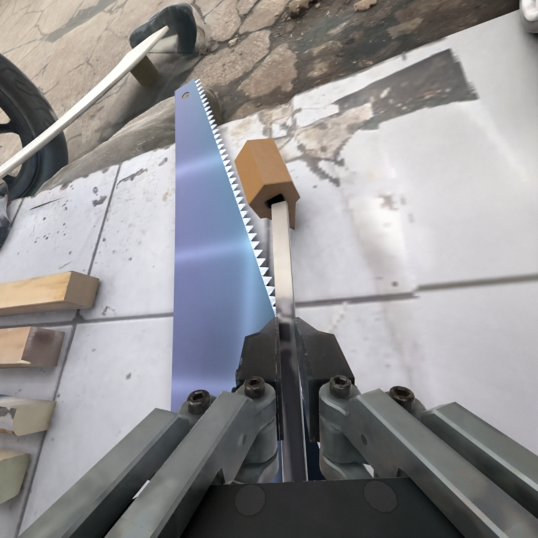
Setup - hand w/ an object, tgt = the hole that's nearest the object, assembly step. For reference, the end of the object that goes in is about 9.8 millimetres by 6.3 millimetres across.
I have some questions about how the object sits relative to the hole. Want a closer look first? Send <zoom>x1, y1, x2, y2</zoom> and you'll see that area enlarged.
<zoom>210, 160, 310, 260</zoom>
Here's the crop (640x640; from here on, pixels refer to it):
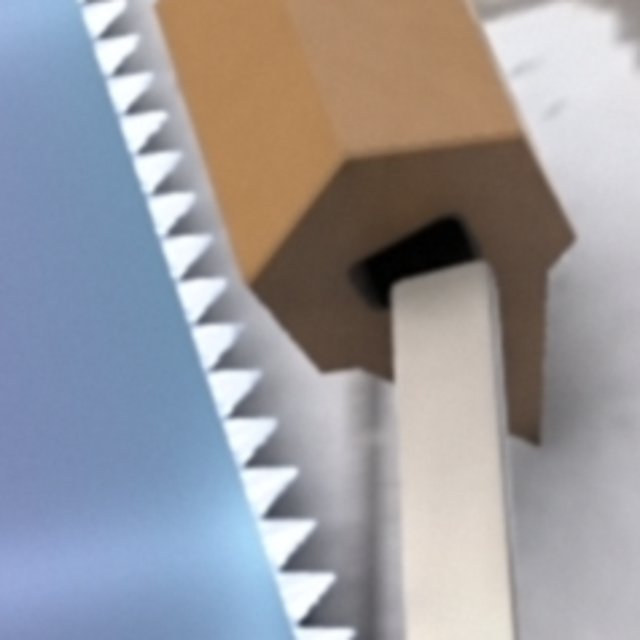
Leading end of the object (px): [444, 289]
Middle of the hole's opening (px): [415, 263]
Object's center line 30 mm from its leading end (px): [460, 550]
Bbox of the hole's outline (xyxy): [347, 211, 482, 312]
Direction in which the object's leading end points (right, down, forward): [-0.03, -0.88, 0.47]
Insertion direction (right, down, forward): [-0.27, -0.84, 0.46]
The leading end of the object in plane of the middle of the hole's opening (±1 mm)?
No
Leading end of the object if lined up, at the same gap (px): [427, 293]
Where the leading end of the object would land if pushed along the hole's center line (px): [432, 259]
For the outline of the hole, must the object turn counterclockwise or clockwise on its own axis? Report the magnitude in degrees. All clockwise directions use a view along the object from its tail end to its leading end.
Counterclockwise, 11°
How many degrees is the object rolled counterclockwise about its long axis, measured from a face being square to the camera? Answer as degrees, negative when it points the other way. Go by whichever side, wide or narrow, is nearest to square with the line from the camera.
8
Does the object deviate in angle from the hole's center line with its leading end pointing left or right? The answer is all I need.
Right
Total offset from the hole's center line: 1.7 mm
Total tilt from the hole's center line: 14°
